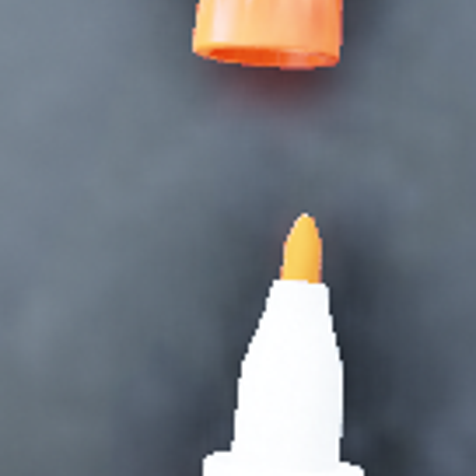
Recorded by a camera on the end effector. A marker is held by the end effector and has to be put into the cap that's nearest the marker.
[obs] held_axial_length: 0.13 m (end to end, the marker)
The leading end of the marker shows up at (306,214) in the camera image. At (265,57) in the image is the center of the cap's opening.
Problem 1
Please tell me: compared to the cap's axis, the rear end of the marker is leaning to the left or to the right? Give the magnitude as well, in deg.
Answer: 0°

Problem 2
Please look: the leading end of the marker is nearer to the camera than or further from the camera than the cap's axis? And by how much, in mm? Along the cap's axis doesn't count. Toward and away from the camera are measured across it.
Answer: Unclear from this view: somewhere between 4.0 mm nearer and 7.0 mm further. I'd look again from closer, or from another side.
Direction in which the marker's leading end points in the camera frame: [0.09, -0.99, 0.07]
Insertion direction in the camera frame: [0.08, -1.00, -0.03]
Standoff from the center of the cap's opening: 15.0 mm
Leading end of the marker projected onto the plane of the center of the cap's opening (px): (317,66)
